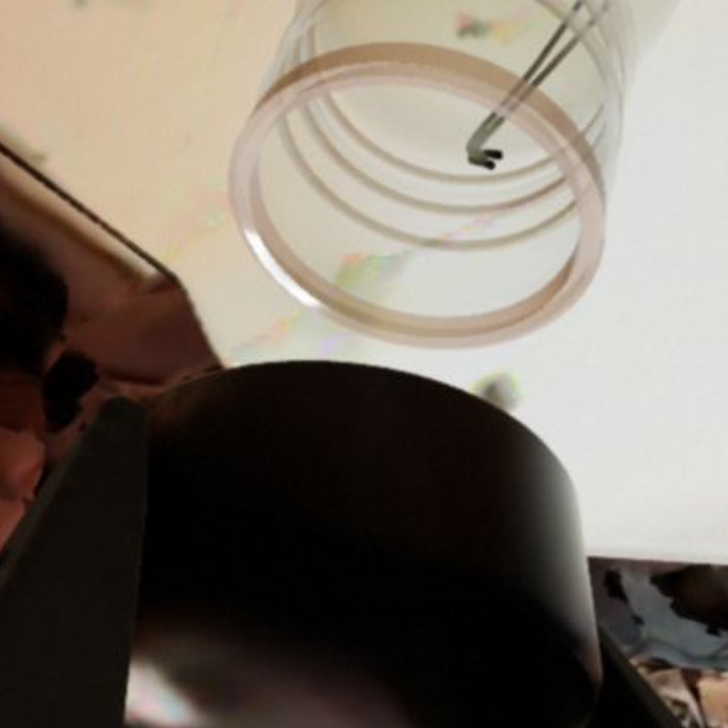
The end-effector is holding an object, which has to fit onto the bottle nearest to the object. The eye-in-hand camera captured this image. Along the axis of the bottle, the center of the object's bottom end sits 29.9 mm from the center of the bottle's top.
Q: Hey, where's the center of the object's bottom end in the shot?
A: [336, 514]
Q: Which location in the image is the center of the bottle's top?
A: [406, 232]
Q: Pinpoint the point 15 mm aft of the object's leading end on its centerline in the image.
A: [322, 646]
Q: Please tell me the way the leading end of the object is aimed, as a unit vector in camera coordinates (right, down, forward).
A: [0.07, -0.68, 0.73]
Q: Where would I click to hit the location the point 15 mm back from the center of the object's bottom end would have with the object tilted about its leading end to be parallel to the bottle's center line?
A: [298, 647]
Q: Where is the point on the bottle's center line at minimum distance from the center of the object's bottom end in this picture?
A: [346, 437]
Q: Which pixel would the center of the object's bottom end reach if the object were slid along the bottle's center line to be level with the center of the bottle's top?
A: [391, 319]
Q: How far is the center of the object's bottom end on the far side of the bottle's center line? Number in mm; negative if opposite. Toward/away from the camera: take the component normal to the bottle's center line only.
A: 17
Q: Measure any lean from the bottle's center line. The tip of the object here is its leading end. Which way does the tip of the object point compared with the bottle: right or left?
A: Left
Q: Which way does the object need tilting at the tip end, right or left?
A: Right
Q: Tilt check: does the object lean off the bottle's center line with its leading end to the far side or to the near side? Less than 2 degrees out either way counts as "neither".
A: Far side
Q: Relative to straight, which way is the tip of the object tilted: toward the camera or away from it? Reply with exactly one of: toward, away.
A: away
